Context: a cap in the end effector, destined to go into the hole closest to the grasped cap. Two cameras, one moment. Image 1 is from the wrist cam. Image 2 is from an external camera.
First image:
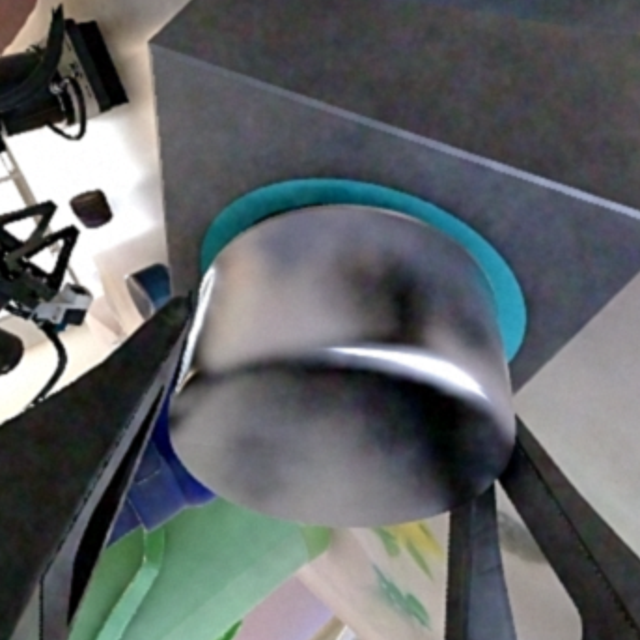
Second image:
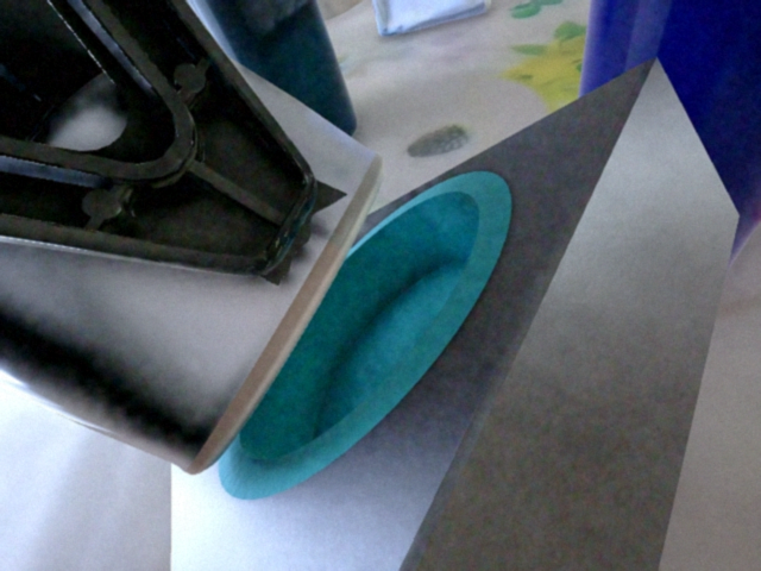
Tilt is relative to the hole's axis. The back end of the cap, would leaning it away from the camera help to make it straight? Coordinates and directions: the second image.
No
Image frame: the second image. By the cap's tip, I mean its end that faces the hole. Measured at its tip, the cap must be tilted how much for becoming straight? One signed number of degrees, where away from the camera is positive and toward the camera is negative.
+7°
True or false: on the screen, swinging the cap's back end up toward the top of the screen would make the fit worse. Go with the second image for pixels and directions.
False
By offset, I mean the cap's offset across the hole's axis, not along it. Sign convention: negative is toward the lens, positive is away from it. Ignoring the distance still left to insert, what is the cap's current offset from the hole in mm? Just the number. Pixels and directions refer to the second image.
-4
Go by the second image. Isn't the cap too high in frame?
No
